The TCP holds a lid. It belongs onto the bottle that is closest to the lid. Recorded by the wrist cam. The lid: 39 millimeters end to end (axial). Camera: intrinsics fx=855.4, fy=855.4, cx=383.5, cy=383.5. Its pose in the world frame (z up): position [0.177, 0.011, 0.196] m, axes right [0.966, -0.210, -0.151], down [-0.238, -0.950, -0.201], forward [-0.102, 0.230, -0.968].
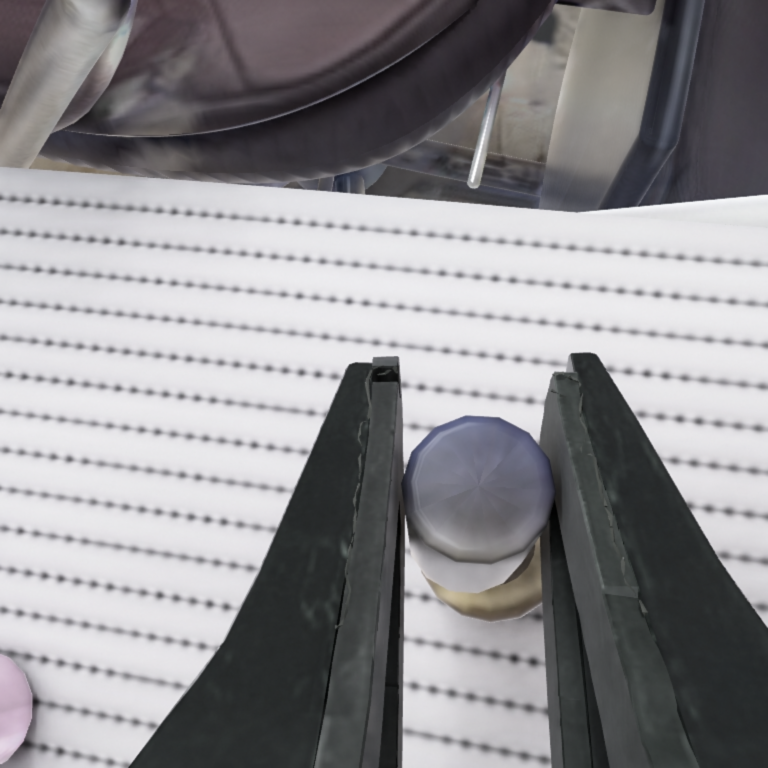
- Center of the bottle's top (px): (490, 540)
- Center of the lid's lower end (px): (467, 533)
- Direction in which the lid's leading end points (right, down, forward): [0.07, 0.28, 0.96]

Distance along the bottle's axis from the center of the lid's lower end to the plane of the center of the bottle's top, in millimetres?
Unclear when looking along the axis: about 0 to 6 mm. A side view would help.
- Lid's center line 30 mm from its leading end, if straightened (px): (450, 524)
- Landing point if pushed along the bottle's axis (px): (468, 534)

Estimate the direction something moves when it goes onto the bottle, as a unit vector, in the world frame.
[0.00, 0.00, -1.00]

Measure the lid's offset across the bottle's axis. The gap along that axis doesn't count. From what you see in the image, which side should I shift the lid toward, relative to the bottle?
The right

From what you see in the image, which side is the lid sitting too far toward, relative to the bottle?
The left

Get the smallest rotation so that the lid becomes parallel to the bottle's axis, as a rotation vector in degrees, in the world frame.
[3, -6, 0]

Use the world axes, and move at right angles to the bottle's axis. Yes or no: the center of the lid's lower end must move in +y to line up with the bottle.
No

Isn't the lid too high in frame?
Yes

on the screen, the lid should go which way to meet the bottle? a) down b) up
a

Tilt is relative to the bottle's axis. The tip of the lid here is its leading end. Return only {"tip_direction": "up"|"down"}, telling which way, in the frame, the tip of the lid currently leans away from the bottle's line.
{"tip_direction": "down"}

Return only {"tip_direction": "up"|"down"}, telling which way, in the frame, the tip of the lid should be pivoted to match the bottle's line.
{"tip_direction": "up"}
